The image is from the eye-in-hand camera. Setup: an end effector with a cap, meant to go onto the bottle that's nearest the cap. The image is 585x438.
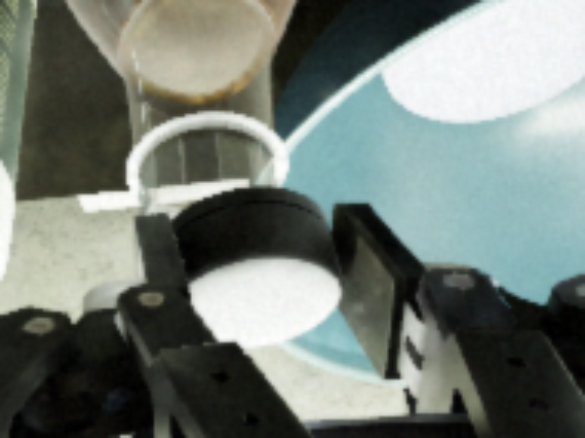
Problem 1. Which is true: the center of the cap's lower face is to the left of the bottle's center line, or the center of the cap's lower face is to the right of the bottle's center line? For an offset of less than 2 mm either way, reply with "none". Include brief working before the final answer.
Leading end at [241, 240], bottle at [210, 226]
Gap along the axis ≈ 4.9 mm
Pushed straight on, it lands at [239, 223]
Its miss has a component of 29.6 px to the right
Scale that way ≈ 4.37 px/mm
Offset = 29.6 / 4.37 = 6.8 mm
Answer: right
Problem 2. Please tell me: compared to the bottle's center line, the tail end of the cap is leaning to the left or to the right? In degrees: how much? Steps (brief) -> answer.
Leading end at [241, 240]
10 mm back along its center line: [249, 276]
If it were straight, that would be at [245, 277]
The difference has a component of 3.4 px to the right
At about 4.63 px/mm, that's 3.4 / 4.63 = 0.7 mm
Its tail end leans asin(0.7 / 10) = 4° that way, so its leading end points to the left
Answer: right, 4°
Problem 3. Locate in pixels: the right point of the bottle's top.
[282, 219]
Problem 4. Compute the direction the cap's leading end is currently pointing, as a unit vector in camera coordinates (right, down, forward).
[-0.05, -0.79, 0.61]
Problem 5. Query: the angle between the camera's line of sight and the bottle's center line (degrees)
53°
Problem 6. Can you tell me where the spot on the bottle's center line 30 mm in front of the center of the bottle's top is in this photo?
[219, 340]
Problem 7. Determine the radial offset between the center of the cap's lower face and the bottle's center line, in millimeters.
6.8 mm
